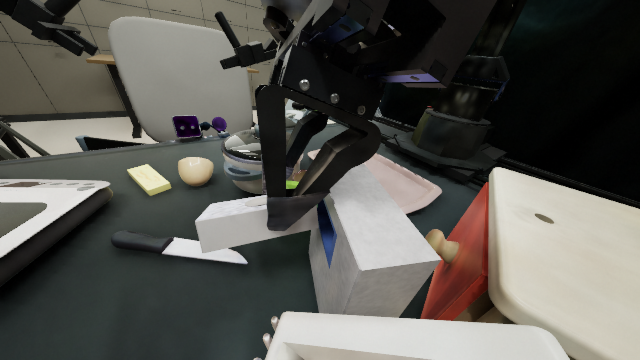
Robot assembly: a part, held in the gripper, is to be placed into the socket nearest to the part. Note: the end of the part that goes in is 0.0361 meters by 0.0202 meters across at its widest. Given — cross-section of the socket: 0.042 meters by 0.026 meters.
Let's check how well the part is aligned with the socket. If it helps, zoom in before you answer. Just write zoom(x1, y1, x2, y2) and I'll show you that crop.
zoom(180, 120, 370, 310)
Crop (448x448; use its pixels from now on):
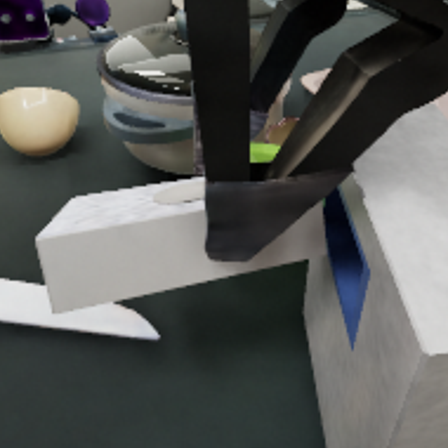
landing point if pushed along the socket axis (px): [328, 202]
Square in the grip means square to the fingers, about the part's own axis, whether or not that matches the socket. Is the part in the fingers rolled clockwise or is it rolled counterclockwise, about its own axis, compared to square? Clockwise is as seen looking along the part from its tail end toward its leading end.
counterclockwise
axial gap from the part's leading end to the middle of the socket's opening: 6.1 mm
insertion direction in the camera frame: [0.98, -0.02, 0.22]
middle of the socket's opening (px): [338, 240]
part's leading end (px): [309, 203]
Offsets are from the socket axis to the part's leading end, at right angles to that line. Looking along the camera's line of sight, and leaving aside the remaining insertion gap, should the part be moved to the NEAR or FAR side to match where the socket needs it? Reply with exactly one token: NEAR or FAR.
NEAR
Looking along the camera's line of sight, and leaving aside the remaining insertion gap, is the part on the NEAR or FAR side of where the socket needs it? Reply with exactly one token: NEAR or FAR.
FAR
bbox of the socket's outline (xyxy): [321, 163, 363, 330]
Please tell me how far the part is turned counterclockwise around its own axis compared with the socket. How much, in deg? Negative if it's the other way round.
+24
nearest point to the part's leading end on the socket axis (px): [318, 241]
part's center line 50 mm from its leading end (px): [144, 234]
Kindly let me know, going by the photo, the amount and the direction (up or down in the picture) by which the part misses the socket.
Up, 11.7 mm
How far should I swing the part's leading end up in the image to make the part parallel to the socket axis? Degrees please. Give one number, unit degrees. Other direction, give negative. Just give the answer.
-7
